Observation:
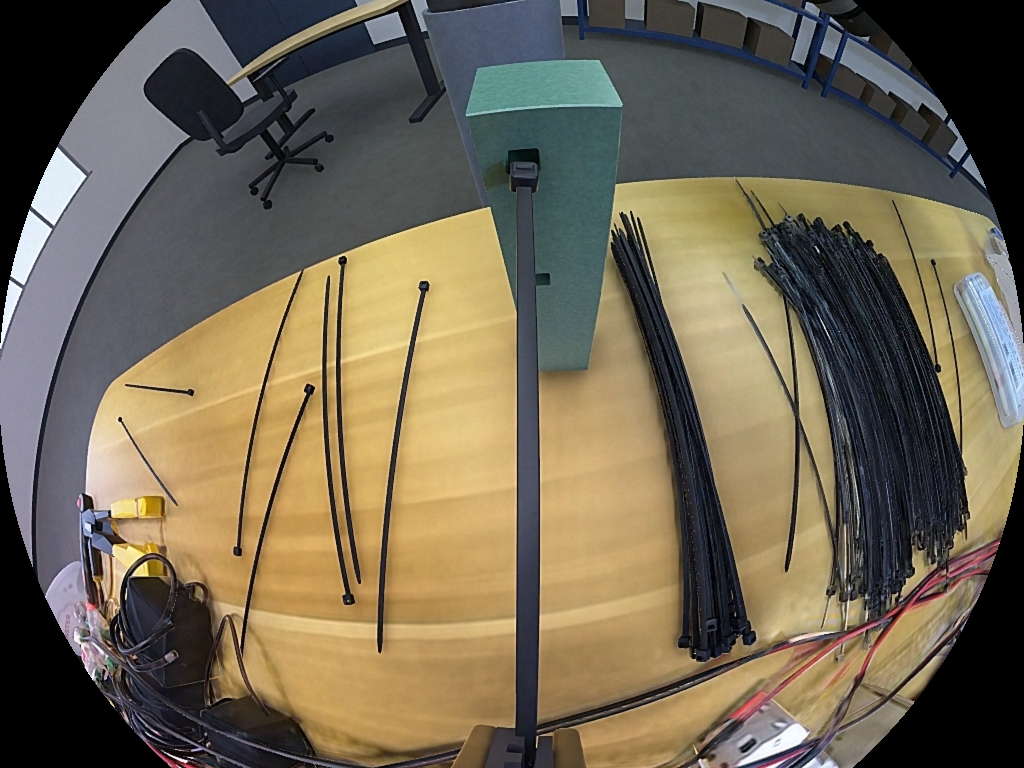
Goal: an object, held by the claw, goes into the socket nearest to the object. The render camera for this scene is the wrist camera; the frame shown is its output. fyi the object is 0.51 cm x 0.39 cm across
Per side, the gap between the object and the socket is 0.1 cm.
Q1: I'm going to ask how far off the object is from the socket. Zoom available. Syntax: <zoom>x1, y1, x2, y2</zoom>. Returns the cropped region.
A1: <zoom>440, 120, 560, 240</zoom>
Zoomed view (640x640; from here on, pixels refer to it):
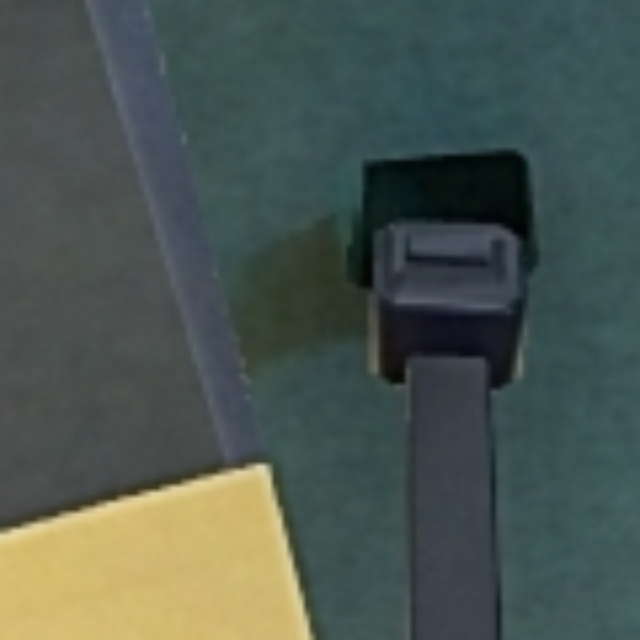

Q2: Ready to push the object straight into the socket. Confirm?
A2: No. Turn the object 9.6° counterclockwise, as seen from its back end. Then slide it straight in.
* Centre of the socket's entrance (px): [435, 220]
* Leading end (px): [446, 259]
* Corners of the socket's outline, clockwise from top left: [325, 166], [527, 148], [540, 274], [349, 290]
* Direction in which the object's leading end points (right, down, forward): [0.00, -0.95, 0.31]
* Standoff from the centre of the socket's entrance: 2 mm
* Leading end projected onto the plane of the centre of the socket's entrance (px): [445, 221]
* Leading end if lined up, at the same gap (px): [435, 258]
